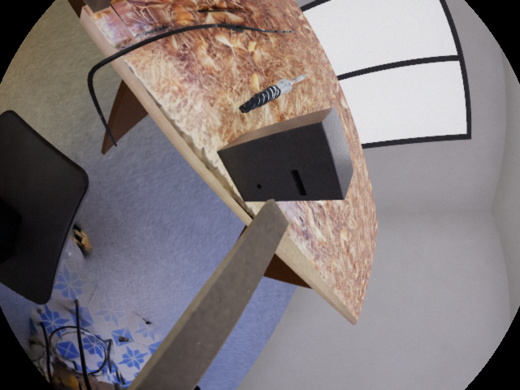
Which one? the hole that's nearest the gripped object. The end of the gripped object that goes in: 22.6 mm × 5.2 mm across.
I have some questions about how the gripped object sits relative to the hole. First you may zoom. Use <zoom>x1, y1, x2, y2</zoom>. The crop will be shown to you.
<zoom>150, 150, 380, 380</zoom>
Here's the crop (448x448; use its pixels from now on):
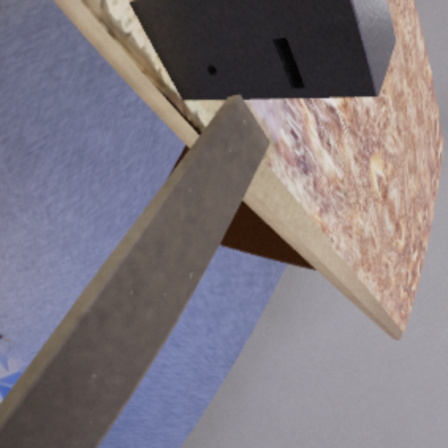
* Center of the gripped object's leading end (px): [249, 120]
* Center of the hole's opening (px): [289, 64]
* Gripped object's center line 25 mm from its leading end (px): [218, 173]
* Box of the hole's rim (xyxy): [272, 37, 305, 88]
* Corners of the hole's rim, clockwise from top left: [272, 39], [286, 37], [305, 87], [291, 88]
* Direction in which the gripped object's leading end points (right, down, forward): [0.44, -0.58, 0.68]
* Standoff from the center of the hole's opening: 3.46 cm
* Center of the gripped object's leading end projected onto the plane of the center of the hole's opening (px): [289, 64]
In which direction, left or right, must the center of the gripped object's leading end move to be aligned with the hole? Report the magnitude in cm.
0.00 cm
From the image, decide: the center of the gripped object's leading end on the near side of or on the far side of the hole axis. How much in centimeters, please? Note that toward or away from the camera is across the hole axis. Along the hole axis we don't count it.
0.01 cm to the far side
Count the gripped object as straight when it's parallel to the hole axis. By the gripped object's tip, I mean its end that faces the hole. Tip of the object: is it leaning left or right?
Left.
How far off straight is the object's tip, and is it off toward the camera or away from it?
4°, away from the camera
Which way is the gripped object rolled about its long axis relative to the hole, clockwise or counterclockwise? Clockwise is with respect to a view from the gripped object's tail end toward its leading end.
Counterclockwise
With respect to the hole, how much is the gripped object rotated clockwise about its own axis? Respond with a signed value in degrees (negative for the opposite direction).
-8
